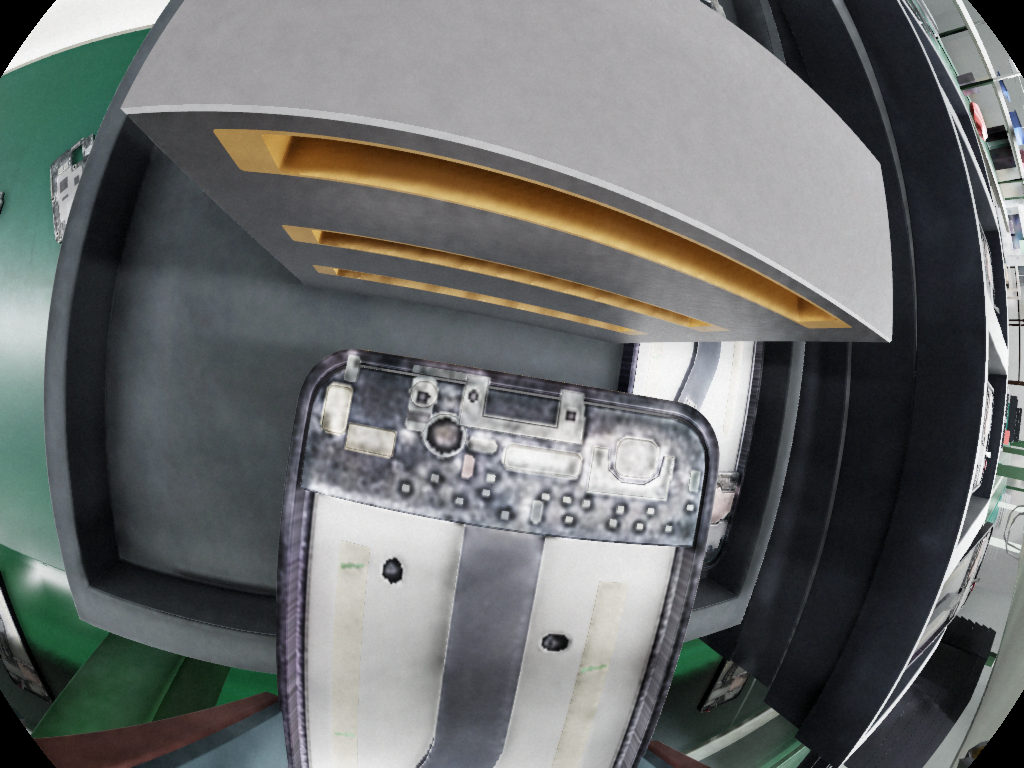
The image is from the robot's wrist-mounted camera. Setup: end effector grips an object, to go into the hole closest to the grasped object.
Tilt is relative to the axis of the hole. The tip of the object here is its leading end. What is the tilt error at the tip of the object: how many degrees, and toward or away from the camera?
10.0° away from the camera
